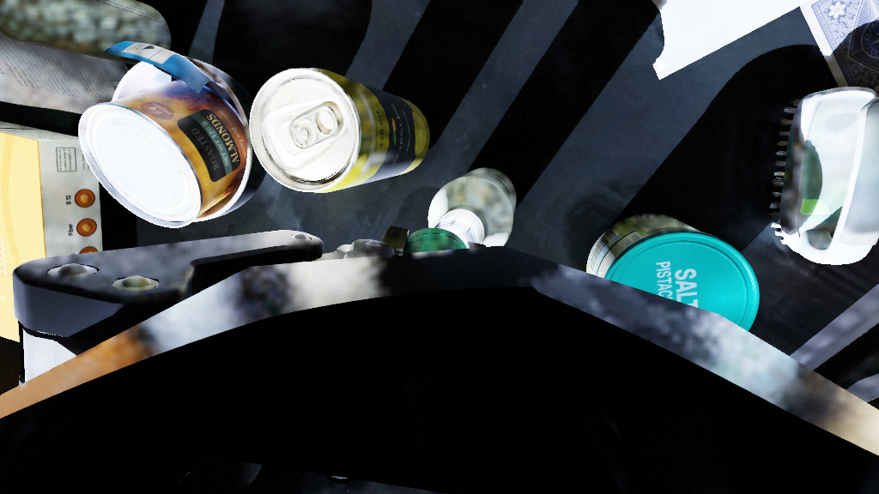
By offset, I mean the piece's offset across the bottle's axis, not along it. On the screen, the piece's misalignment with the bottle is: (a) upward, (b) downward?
(a) upward
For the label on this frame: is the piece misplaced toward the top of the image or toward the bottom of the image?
Top
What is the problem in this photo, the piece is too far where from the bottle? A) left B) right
A
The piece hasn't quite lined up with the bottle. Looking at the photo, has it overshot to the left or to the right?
It has overshot to the left.
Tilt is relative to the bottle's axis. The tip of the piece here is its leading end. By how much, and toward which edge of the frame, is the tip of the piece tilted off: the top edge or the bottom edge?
25° toward the top edge
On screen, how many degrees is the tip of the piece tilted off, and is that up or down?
25°, up
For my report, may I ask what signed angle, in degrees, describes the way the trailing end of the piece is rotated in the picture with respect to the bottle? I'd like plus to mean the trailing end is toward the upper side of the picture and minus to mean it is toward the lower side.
-25°
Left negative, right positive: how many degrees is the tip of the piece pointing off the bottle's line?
-6°
